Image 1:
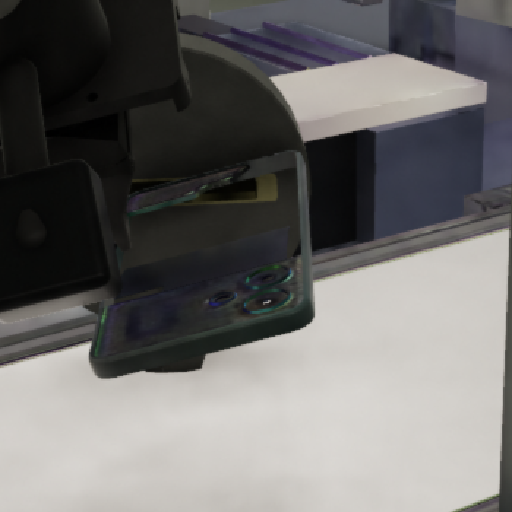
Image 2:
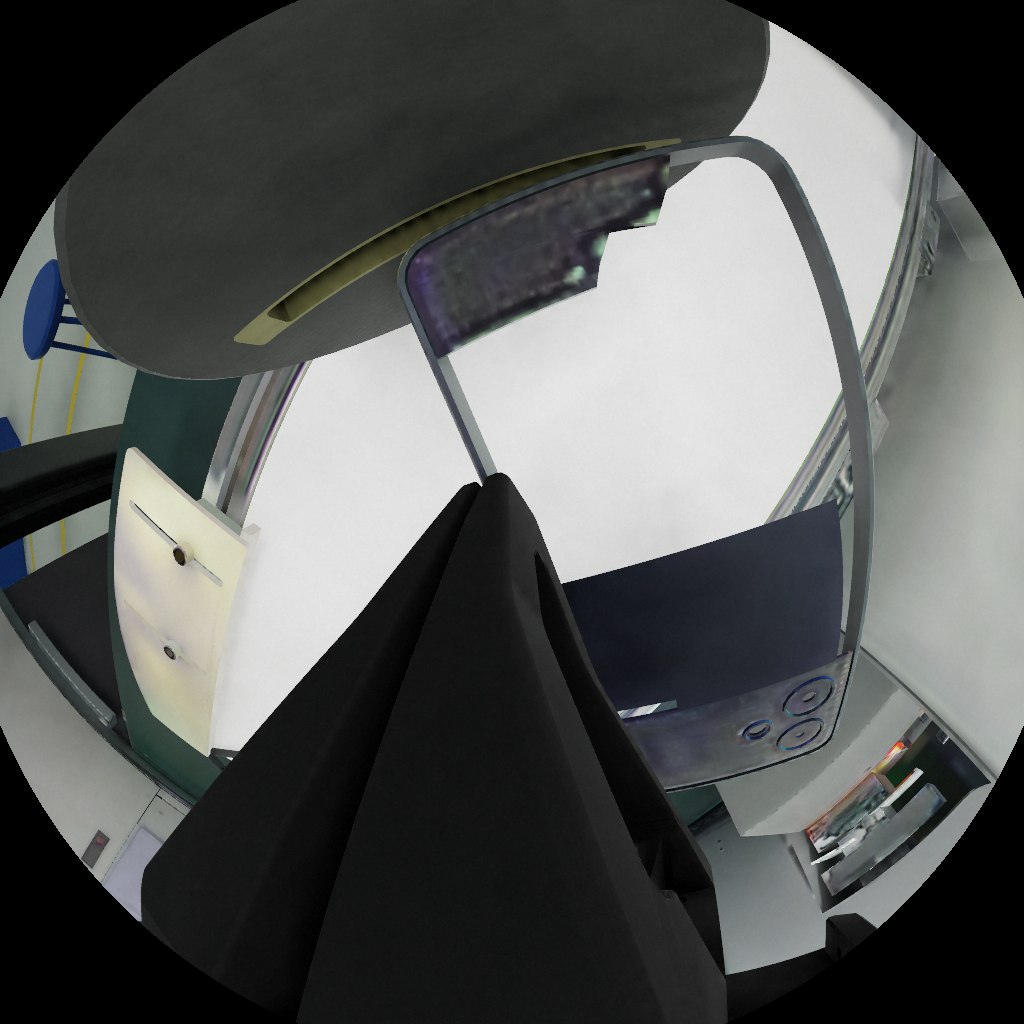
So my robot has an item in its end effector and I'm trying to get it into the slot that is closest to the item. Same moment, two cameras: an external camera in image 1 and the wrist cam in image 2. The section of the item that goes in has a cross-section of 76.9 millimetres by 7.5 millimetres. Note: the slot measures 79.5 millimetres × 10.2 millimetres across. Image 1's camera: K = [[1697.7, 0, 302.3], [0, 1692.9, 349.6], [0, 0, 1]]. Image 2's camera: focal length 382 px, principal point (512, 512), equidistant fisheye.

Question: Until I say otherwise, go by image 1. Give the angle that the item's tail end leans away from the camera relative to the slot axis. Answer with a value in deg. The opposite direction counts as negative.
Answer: 0

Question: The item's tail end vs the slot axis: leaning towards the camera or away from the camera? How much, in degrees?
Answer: 0°

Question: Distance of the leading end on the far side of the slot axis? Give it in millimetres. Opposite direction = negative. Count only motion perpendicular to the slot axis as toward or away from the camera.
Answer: -7.0

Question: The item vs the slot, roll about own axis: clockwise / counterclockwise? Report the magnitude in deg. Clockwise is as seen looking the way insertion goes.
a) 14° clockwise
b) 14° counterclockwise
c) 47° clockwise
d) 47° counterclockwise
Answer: b

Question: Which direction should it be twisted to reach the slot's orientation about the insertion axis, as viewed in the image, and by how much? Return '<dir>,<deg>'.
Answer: clockwise,14

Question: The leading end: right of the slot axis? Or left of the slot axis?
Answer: Right
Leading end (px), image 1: (214, 178)
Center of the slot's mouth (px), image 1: (162, 192)
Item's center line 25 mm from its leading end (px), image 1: (212, 197)
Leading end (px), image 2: (581, 173)
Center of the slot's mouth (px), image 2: (456, 212)
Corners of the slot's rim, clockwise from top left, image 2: (263, 315), (649, 144), (633, 168), (290, 322)
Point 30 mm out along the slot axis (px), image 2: (528, 347)
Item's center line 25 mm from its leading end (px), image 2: (641, 294)
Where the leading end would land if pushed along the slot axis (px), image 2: (569, 155)
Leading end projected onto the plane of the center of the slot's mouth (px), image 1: (214, 174)

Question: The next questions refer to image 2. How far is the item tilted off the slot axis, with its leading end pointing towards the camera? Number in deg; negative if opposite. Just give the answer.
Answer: -1
